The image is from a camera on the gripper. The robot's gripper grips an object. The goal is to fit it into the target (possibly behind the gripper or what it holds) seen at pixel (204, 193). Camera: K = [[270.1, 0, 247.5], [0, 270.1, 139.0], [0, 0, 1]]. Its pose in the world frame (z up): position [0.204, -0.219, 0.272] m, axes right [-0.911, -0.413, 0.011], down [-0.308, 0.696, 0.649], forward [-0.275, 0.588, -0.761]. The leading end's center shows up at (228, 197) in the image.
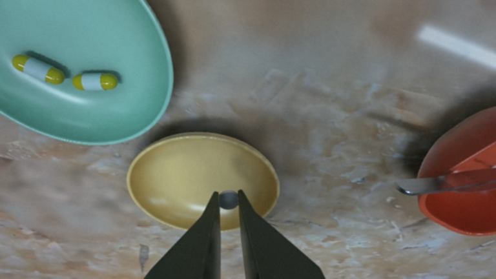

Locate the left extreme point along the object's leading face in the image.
(217, 196)

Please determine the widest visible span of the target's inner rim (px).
147 px

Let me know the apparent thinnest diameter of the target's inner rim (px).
92 px

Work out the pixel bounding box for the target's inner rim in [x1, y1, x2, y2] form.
[130, 139, 276, 232]

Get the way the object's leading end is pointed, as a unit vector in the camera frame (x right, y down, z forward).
[-0.09, -0.47, 0.88]

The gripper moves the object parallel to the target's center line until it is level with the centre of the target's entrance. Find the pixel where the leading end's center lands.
(229, 180)

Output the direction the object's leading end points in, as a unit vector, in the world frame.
[-0.02, 0.23, -0.97]

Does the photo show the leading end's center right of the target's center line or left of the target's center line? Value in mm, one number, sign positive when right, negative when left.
+15

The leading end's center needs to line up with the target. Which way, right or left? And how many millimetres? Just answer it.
Left, 15 mm

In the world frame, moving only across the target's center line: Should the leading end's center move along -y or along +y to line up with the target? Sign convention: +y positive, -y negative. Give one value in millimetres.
+18

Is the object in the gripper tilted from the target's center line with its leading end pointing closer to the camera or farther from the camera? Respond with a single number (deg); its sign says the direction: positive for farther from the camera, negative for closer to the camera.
+13

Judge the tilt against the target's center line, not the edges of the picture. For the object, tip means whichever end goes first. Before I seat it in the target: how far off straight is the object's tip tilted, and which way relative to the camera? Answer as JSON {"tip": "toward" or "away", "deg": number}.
{"tip": "away", "deg": 13}

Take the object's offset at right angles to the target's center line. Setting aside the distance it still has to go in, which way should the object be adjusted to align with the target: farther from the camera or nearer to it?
Farther

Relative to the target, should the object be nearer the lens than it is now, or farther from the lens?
Farther

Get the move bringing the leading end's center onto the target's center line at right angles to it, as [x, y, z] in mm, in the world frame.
[10.0, 18.3, 0.0]

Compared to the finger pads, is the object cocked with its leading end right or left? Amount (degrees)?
Unclear from this view: probably between 11 deg left and 18 deg right. A closer look or another angle would help.

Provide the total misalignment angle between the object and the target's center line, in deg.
13 deg

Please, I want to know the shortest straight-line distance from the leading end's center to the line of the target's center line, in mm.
21 mm
